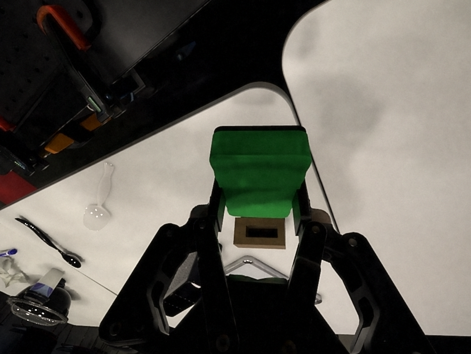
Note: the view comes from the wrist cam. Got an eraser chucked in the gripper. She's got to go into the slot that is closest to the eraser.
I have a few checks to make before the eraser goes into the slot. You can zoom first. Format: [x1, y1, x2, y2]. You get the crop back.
[160, 70, 380, 290]
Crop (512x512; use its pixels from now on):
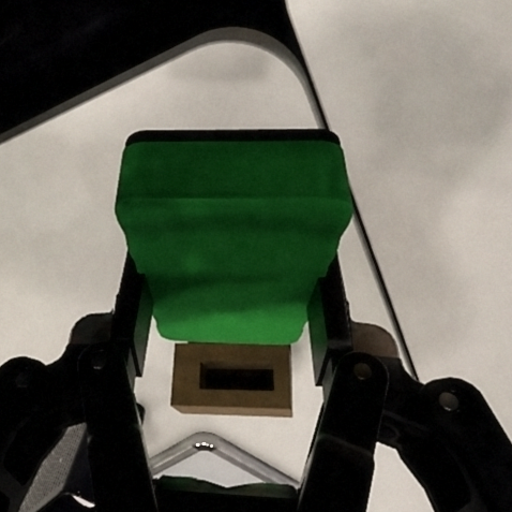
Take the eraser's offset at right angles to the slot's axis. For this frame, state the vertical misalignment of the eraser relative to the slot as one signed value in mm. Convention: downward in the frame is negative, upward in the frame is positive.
-18.8 mm
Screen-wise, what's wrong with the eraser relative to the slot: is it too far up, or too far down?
It's too far down on the screen.
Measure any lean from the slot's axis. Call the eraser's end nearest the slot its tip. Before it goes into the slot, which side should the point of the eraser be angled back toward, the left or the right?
It should be angled back toward the right.
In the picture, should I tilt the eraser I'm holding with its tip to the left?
No
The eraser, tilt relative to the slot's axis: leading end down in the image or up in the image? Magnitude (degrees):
1° down
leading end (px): (228, 319)
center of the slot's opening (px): (236, 375)
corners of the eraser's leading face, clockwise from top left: (171, 294), (287, 297), (289, 346), (167, 341)
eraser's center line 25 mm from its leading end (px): (228, 295)
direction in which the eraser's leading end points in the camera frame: [0.09, 0.48, 0.87]
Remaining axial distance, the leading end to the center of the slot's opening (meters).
Can't tell exactly from nearly end-on: about 0.1460 to 0.1850 m. A side view would settle it.
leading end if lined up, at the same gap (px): (180, 282)
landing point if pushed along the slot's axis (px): (265, 399)
